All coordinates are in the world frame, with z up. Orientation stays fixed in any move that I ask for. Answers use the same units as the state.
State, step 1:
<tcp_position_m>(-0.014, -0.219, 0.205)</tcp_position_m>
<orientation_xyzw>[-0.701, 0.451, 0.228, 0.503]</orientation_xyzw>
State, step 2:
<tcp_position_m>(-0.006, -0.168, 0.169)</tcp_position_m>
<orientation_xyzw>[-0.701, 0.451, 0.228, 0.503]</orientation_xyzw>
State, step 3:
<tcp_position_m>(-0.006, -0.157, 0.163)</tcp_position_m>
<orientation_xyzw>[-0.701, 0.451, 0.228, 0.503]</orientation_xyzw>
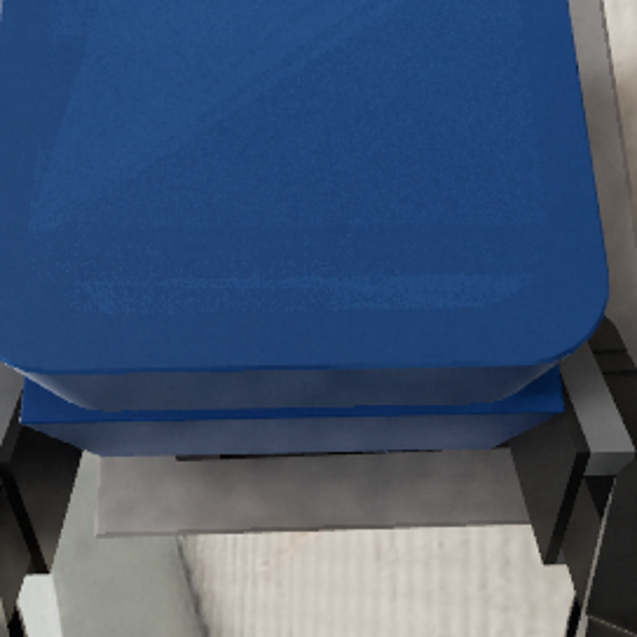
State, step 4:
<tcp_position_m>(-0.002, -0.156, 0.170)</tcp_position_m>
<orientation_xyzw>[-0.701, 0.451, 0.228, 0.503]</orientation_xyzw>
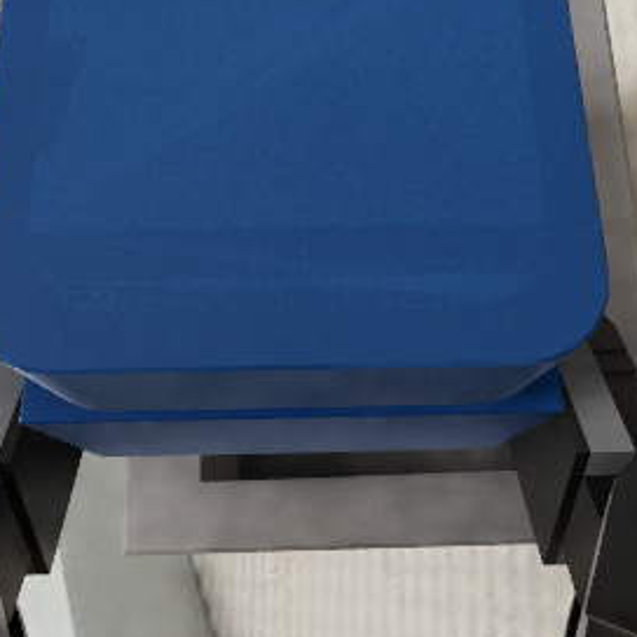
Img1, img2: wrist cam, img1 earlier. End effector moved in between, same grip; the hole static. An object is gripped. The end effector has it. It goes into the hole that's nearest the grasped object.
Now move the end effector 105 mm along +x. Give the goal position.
(0.103, -0.156, 0.170)
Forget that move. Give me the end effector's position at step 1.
(-0.014, -0.219, 0.205)
